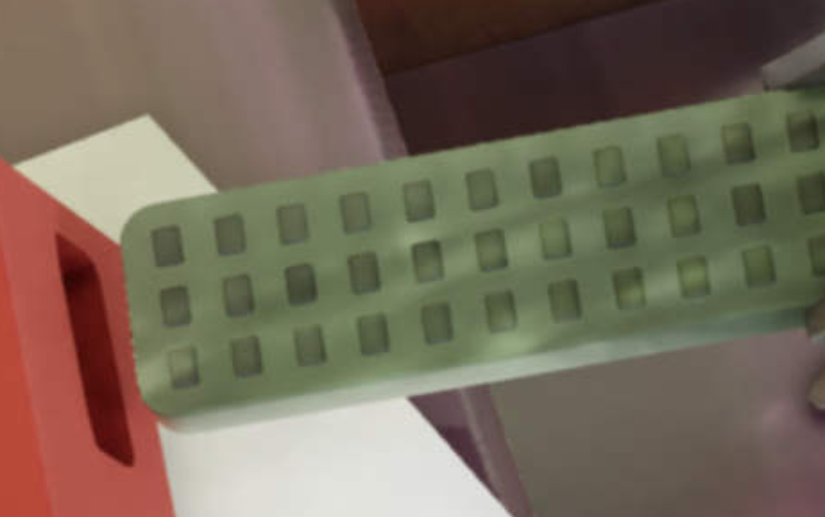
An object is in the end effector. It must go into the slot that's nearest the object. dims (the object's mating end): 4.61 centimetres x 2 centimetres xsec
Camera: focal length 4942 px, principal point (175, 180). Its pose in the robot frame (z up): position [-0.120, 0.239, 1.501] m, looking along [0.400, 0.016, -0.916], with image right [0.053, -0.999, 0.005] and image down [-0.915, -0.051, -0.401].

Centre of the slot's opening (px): (94, 351)
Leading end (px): (135, 326)
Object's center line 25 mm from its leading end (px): (255, 305)
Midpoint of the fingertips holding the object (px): (810, 213)
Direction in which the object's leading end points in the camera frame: [-0.97, 0.17, 0.15]
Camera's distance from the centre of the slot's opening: 101.9 cm
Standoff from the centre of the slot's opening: 12.0 mm
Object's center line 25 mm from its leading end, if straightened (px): (246, 289)
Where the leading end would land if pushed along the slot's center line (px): (82, 344)

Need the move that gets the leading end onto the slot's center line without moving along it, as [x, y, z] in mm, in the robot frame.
[1.0, -2.4, -5.9]

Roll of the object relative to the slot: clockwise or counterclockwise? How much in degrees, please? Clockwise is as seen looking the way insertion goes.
3 degrees counterclockwise

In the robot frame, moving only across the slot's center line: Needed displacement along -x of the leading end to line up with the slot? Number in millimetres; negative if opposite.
-1.0

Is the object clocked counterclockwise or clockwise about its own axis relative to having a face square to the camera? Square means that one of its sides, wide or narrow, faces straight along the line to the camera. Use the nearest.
Clockwise

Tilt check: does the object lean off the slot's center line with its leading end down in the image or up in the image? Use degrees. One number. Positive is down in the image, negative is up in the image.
-9

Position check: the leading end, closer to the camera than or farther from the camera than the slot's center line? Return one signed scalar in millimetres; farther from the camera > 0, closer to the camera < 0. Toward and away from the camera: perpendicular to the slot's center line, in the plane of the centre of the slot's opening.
-6.1

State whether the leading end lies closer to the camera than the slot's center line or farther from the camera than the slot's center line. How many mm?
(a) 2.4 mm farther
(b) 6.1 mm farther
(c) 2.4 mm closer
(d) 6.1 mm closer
d

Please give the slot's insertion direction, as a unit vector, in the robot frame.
[-0.22, 0.89, -0.40]

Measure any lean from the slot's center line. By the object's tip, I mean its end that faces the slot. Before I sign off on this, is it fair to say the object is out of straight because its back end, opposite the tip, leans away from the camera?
Yes

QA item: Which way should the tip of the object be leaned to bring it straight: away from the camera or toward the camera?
The tip should be leaned 9° away from the camera.

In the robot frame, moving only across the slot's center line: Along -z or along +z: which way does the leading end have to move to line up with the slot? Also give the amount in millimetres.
5.9 mm -z

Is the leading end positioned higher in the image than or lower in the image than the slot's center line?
Higher

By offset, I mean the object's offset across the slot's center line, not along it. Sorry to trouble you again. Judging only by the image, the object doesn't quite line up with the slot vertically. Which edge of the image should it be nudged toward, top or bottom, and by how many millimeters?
Bottom, 2.1 mm
